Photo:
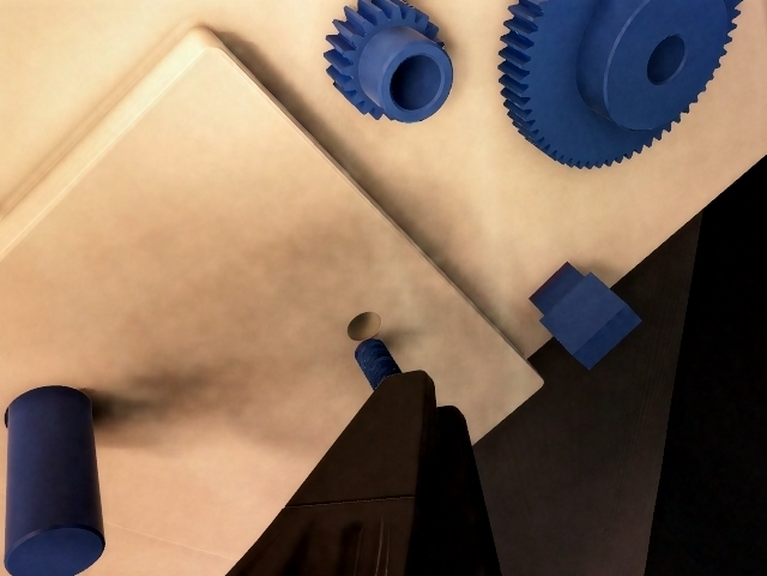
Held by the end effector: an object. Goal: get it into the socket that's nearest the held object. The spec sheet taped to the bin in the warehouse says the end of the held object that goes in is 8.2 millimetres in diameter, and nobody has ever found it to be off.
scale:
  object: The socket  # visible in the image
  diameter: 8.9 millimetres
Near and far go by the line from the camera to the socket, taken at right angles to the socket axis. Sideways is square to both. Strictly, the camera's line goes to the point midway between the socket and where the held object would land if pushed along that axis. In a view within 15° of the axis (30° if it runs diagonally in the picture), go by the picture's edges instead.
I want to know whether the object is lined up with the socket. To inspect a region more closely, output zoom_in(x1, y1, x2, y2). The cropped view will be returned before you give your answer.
zoom_in(290, 270, 410, 390)
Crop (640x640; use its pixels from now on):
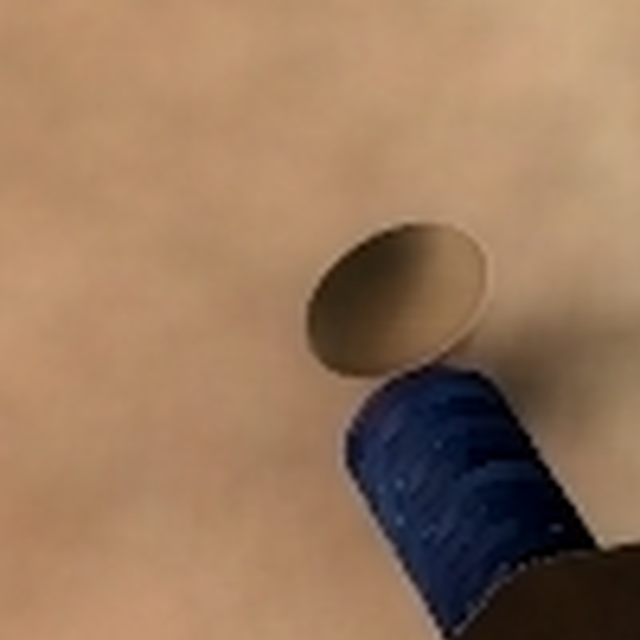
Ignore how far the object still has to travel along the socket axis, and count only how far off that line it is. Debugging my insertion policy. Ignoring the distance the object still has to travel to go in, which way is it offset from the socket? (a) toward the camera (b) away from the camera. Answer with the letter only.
b
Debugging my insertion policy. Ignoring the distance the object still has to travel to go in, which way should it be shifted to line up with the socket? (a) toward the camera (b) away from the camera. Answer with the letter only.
a
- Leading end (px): [423, 430]
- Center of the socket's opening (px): [399, 303]
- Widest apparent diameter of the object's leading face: 172 px
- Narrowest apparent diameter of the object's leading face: 129 px
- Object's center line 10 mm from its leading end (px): [498, 555]
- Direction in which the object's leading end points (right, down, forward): [-0.36, -0.49, 0.80]
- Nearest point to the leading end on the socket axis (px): [415, 329]
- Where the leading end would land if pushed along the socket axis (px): [407, 405]
